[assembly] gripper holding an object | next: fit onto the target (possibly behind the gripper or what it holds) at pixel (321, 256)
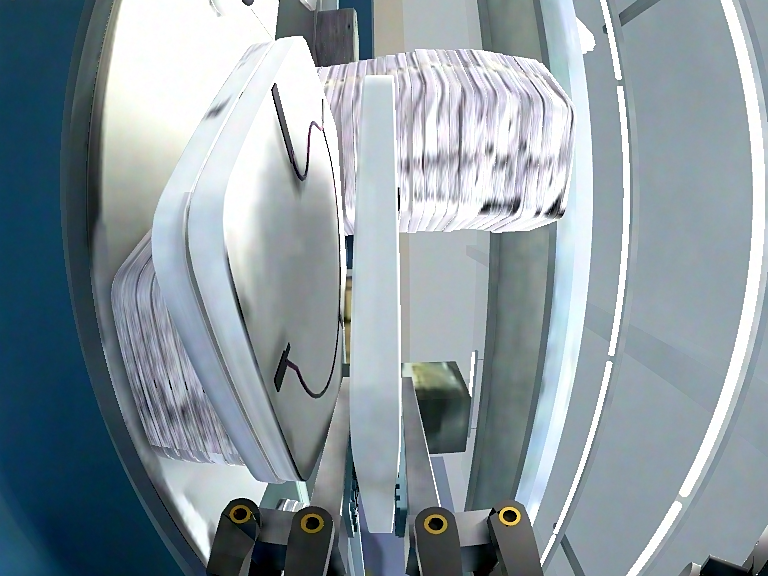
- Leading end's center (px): (370,310)
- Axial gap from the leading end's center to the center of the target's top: 30.7 mm
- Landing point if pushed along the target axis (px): (321,310)
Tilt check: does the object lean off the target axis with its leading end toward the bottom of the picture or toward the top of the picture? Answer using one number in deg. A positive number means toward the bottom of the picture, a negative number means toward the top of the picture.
-1
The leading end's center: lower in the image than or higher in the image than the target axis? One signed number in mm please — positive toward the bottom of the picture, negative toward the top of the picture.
34.0
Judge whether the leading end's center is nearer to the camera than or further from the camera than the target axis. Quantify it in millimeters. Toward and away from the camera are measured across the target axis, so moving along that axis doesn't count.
Unclear from this view: probably between 13.0 mm nearer and 1.0 mm further. A closer look or another angle would help.
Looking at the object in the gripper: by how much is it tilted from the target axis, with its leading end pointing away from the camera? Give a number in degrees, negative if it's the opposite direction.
-1
